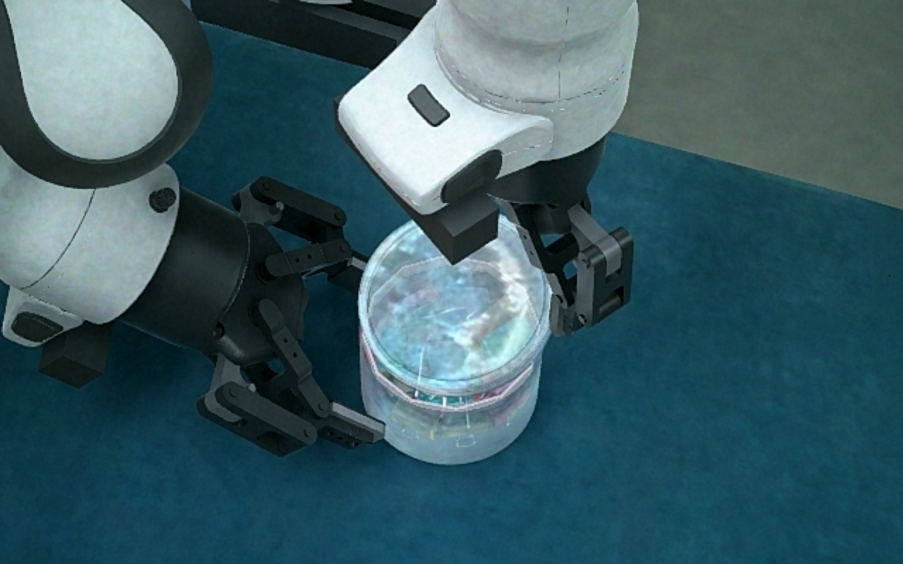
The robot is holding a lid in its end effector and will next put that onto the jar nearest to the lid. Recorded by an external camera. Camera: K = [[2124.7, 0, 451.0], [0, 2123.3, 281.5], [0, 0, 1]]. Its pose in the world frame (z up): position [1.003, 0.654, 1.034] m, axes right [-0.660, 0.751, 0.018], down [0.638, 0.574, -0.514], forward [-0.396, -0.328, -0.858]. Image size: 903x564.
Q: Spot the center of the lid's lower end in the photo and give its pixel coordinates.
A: (458,305)
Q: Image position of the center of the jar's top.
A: (451,330)
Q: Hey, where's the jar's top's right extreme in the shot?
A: (539,333)
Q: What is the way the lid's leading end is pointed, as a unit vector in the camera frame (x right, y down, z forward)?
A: [0.13, 0.39, 0.91]
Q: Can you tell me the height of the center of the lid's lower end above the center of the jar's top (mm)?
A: 23.6 mm
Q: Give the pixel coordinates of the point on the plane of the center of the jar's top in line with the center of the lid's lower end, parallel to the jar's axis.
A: (457,327)
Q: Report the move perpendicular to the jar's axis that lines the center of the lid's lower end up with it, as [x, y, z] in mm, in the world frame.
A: [3.5, -1.5, 0.0]
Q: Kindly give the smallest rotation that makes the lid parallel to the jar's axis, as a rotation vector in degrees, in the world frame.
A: [-1, -12, 0]
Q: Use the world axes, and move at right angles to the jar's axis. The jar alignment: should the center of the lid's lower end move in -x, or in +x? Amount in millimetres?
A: +x, 3.5 mm
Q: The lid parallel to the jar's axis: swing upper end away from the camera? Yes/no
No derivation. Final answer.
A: Yes
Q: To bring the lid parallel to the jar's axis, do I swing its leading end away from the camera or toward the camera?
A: Toward
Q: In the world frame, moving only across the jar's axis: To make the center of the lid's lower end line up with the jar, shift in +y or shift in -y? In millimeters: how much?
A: -y, 1.5 mm
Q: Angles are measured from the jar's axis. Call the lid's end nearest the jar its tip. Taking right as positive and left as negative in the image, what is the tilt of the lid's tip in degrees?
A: 8°
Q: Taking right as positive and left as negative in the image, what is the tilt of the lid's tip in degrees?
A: 8°
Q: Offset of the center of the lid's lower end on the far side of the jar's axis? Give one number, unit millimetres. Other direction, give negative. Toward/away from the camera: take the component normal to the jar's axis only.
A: 1.7
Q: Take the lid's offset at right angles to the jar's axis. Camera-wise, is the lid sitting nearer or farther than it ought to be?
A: farther
